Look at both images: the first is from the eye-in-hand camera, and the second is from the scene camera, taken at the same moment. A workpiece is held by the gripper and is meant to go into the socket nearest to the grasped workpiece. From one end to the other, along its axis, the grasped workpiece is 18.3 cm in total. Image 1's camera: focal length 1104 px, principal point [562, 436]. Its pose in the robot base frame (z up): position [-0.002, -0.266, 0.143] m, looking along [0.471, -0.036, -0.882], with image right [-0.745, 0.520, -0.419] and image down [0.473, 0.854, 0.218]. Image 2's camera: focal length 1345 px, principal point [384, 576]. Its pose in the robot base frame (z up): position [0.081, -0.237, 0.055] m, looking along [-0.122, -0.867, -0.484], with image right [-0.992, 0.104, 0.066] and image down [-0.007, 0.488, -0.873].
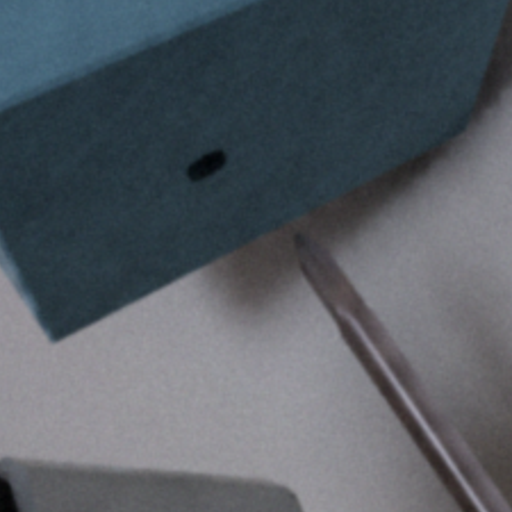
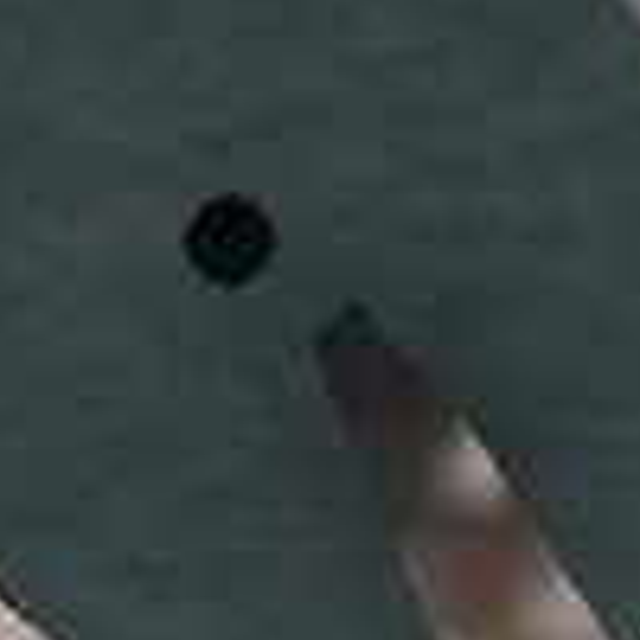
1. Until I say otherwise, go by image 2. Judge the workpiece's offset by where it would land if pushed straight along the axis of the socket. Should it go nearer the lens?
Yes
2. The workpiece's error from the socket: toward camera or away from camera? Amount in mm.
Away from camera, 2 mm.
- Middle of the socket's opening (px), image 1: [206, 166]
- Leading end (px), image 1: [296, 234]
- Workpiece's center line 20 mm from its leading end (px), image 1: [387, 365]
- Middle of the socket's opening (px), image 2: [230, 242]
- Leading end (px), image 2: [342, 318]
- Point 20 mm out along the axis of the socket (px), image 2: [261, 348]
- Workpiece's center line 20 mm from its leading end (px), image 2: [419, 459]
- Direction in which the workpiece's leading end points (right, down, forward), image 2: [-0.19, -0.47, 0.86]
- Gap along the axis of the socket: 15 mm
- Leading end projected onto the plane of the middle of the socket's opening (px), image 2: [307, 245]
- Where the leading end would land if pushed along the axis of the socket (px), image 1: [230, 139]
